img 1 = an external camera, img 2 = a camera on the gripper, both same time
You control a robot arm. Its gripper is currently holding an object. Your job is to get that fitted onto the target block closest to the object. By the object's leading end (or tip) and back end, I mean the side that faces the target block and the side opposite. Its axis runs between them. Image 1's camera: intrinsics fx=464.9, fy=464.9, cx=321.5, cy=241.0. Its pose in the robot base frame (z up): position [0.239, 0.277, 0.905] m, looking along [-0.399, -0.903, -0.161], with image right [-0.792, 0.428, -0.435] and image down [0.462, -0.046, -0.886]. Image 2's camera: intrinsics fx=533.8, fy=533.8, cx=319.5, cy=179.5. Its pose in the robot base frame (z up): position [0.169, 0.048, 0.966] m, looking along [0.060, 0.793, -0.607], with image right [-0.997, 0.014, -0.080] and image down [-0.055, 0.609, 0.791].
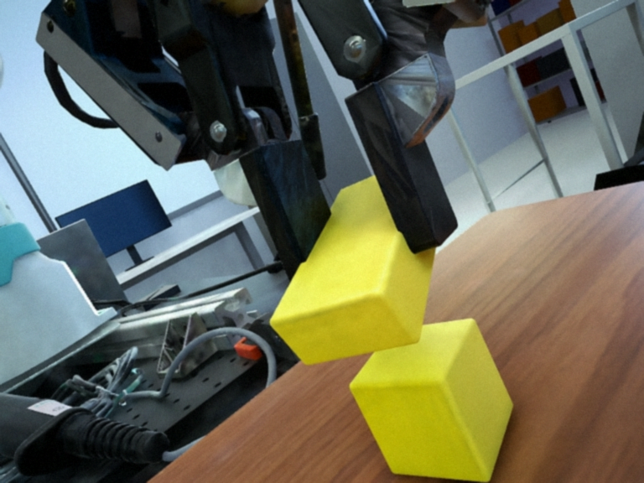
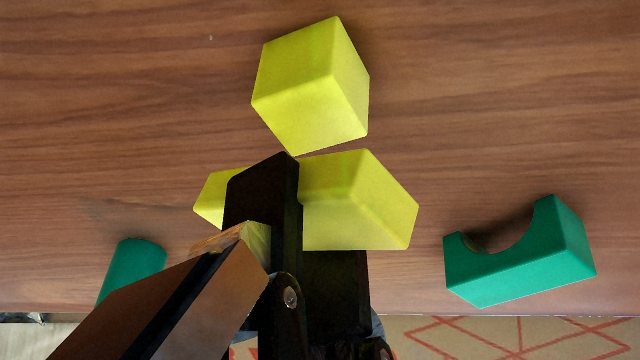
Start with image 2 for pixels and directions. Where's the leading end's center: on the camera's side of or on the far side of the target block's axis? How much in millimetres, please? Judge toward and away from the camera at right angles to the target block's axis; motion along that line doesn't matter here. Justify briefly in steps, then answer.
Image 2: leading end at [308, 186], target block at [310, 121]
Image 1: leading end at [385, 269], target block at [411, 350]
Let g be the gap along the axis, d the offset away from image 2's camera, and s the offset to the right in image 2
s ≈ 2.0 mm
In image 2 it looks 19.2 mm out along the axis: 0.73 g + 0.69 d - 0.01 s = 19.2
In image 1 it looks 21.0 mm out along the axis: 0.9 g - 0.4 d + 0.16 s = 21.0
Solving: g = 24.0 mm, d = 2.4 mm
Answer: 2.4 mm to the far side
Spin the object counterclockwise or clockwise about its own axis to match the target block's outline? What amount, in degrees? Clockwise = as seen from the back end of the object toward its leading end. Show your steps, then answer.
Across its leading end, its midline runs from [278, 159] to [335, 210]
Matched to the target block, that would run from [284, 159] to [329, 210]
So it's rolled about 9° counterclockwise
Answer: 9 deg clockwise
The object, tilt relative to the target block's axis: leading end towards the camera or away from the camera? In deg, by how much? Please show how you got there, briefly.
Leading end at [308, 186]
10 mm back along its center line: [298, 216]
If it were straight, that would be at [305, 214]
The difference has a component of 3.2 px away from the camera
At about 1.92 px/mm, that's 3.2 / 1.92 = 1.7 mm
Its back end leans asin(1.7 / 10) = 10° that way, so its leading end points towards the camera
Answer: 10 deg towards
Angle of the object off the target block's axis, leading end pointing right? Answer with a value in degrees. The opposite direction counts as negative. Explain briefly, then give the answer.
Leading end at [308, 186]
10 mm back along its center line: [298, 216]
If it were straight, that would be at [305, 214]
The difference has a component of 6.5 px left
At about 3.49 px/mm, that's 6.5 / 3.49 = 1.9 mm
Its back end leans asin(1.9 / 10) = 11° that way, so its leading end points right
Answer: 11
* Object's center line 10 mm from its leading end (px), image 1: [366, 239]
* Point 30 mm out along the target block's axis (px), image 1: [365, 252]
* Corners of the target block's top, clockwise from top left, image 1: [390, 327], [476, 314], [440, 381], [344, 386]
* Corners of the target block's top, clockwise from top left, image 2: [247, 103], [332, 75], [369, 138], [291, 158]
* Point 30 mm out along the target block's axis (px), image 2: [300, 197]
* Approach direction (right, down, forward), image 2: [0.08, -0.79, 0.61]
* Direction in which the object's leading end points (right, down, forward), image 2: [0.28, -0.84, 0.46]
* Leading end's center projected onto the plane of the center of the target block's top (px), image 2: [315, 127]
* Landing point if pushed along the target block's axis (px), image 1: [422, 348]
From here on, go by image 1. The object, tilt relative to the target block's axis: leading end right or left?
Right
